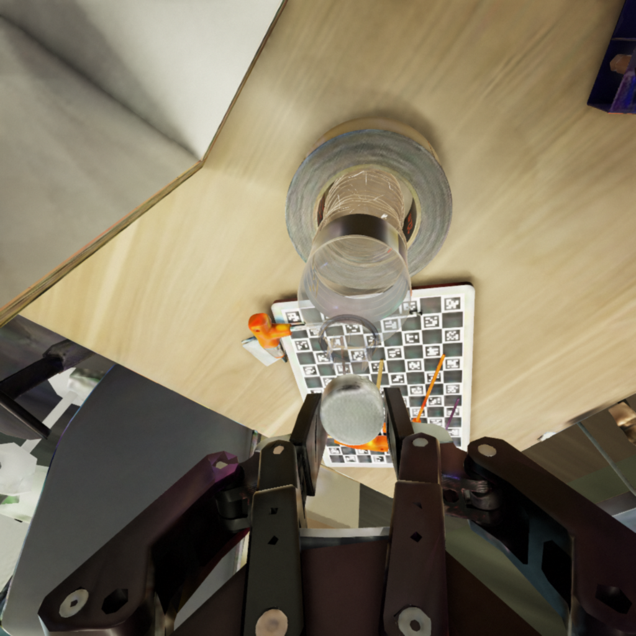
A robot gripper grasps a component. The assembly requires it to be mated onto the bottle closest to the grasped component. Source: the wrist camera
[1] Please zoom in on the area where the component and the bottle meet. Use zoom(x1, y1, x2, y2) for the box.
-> zoom(290, 310, 430, 450)
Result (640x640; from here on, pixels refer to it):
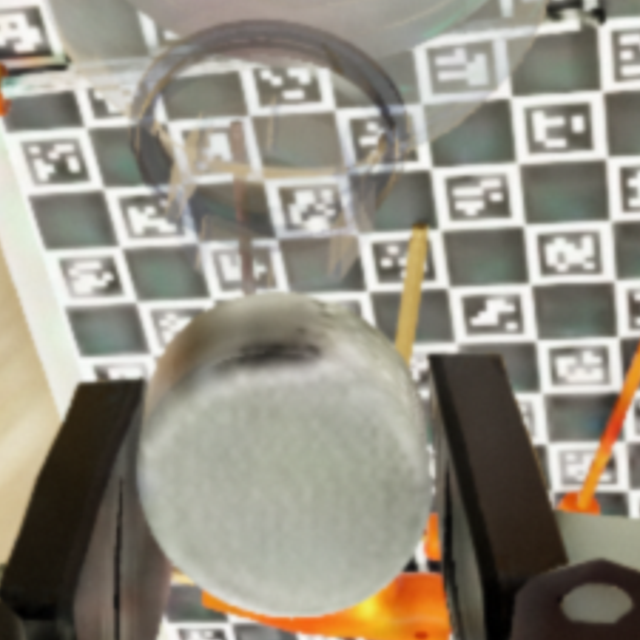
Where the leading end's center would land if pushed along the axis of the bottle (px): (298, 242)
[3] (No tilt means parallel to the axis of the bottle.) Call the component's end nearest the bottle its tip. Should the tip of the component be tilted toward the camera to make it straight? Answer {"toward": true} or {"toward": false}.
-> {"toward": true}
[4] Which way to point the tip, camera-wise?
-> Toward the camera.
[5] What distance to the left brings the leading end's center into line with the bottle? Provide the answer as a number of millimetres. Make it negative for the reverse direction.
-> 3.1
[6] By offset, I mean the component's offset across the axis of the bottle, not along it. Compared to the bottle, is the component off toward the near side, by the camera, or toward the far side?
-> Toward the far side, 2.2 mm.
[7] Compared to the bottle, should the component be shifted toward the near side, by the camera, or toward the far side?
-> Toward the near side, 2.2 mm.
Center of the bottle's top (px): (269, 223)
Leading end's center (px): (284, 423)
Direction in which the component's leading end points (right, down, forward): [0.12, -0.27, 0.96]
